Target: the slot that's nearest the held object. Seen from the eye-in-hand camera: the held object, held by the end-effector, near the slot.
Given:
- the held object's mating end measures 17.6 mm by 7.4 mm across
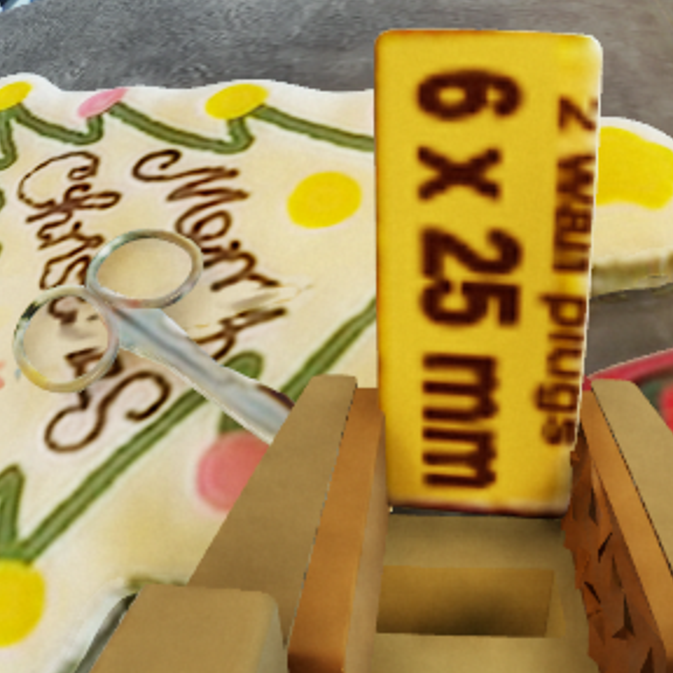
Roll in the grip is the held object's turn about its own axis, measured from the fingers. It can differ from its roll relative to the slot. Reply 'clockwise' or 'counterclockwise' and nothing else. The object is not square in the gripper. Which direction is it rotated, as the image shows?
clockwise
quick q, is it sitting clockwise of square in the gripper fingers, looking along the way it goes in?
yes
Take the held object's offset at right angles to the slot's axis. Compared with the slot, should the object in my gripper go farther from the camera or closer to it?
It should go closer to the camera.
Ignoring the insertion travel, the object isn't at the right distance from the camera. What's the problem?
It's too far from the camera.
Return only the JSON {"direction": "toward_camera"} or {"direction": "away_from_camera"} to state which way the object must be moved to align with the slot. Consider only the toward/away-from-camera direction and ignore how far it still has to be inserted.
{"direction": "toward_camera"}
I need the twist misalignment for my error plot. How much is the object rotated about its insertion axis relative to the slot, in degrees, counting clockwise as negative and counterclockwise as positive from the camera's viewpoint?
-5°
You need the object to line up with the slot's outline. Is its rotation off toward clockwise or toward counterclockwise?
It's off toward clockwise.
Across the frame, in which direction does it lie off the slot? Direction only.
right
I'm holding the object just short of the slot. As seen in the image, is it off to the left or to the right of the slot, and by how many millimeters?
To the right, 1.8 mm
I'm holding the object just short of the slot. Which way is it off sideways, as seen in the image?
Right.
